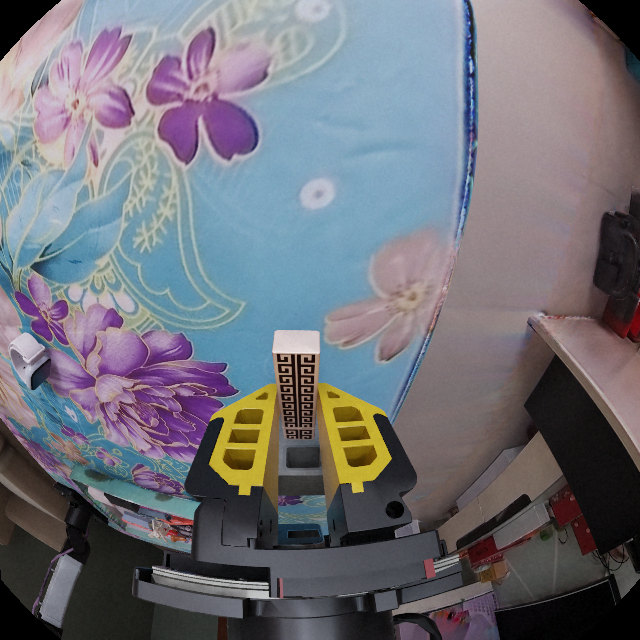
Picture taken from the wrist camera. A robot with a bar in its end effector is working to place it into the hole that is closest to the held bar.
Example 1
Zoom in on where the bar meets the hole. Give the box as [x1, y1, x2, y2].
[210, 330, 380, 500]
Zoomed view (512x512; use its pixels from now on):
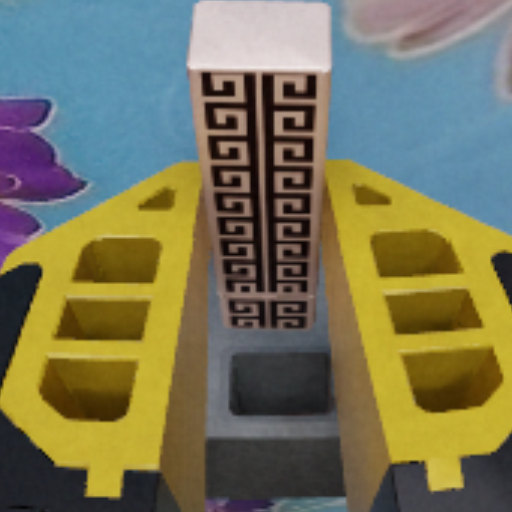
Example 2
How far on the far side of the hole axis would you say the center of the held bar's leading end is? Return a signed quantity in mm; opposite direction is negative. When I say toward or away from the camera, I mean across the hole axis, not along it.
7.3
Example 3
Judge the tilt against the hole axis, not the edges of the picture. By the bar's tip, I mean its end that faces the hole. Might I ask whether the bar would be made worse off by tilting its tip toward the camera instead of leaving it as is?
No
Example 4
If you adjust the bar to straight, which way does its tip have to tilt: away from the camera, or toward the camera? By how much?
Toward the camera, 10 degrees
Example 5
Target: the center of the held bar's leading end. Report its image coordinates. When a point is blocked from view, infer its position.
(268, 304)
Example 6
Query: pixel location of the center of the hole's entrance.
(280, 383)
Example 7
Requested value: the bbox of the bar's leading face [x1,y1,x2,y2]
[222, 276, 312, 333]
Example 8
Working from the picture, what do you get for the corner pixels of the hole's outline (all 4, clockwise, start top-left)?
(230, 353), (330, 351), (333, 414), (228, 416)
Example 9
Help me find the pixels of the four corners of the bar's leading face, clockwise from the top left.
(225, 276), (312, 278), (312, 333), (222, 331)
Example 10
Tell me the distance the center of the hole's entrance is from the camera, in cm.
18.9 cm
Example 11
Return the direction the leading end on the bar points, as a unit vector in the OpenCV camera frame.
[-0.04, 0.74, 0.67]
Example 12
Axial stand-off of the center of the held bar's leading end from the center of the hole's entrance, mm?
20.1 mm
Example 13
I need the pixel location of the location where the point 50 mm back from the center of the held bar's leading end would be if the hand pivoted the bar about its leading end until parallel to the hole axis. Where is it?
(259, 125)
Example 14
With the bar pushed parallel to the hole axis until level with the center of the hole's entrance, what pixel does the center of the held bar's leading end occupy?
(271, 356)
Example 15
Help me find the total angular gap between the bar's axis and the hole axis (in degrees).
10 degrees
